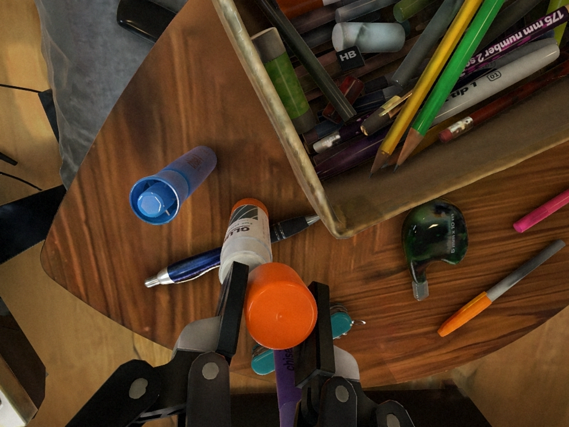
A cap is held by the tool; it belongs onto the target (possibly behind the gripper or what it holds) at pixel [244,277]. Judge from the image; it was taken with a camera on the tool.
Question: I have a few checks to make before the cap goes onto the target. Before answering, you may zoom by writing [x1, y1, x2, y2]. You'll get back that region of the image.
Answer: [190, 220, 370, 400]
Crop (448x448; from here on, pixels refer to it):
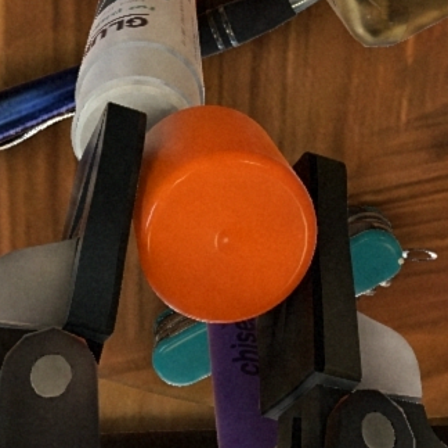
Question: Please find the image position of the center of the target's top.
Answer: (135, 143)
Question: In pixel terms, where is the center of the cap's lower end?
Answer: (205, 179)
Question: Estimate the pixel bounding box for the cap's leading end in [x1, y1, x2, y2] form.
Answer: [127, 104, 279, 252]
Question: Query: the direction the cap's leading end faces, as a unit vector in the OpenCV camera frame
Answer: [-0.21, -0.13, 0.97]
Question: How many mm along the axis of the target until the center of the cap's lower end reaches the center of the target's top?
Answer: 8.2 mm
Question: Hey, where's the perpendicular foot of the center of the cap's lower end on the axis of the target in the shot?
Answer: (134, 166)
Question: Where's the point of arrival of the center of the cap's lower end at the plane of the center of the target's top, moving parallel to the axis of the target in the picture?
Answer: (202, 156)
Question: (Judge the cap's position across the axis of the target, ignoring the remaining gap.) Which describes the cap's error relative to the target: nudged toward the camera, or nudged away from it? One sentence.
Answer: It's nudged away from the camera.
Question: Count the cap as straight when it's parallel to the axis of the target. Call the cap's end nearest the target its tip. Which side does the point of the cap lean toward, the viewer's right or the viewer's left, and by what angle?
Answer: The viewer's left, 7°
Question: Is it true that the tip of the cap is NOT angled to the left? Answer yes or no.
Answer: no
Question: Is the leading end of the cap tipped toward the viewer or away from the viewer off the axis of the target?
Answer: Away
